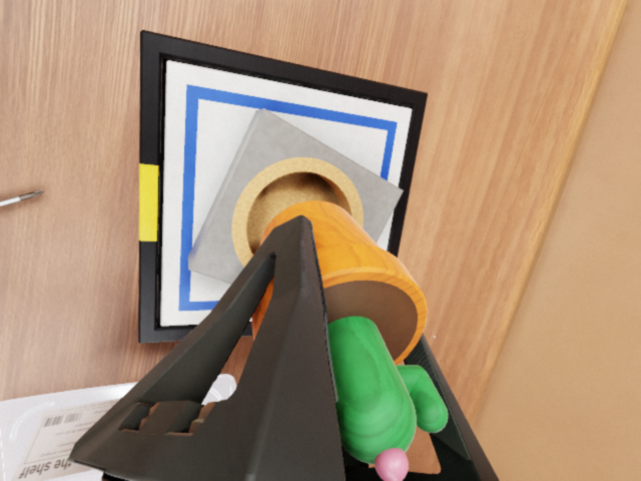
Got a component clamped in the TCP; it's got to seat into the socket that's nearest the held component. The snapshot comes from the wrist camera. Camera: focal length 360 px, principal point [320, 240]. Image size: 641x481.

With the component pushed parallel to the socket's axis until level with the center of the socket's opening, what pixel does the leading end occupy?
[304, 239]
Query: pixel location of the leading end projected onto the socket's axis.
[307, 231]
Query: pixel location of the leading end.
[309, 243]
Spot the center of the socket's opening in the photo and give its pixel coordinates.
[301, 227]
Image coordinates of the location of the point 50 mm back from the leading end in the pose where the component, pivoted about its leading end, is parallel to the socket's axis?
[359, 286]
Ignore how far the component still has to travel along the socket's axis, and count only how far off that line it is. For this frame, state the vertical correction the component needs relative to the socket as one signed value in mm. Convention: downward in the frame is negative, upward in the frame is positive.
+6 mm
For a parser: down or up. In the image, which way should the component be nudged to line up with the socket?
up
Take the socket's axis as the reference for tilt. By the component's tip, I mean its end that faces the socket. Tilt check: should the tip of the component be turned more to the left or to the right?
left
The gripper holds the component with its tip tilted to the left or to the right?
The tip is tilted to the right.
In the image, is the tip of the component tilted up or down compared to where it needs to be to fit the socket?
up
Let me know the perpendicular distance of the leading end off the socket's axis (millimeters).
6 mm
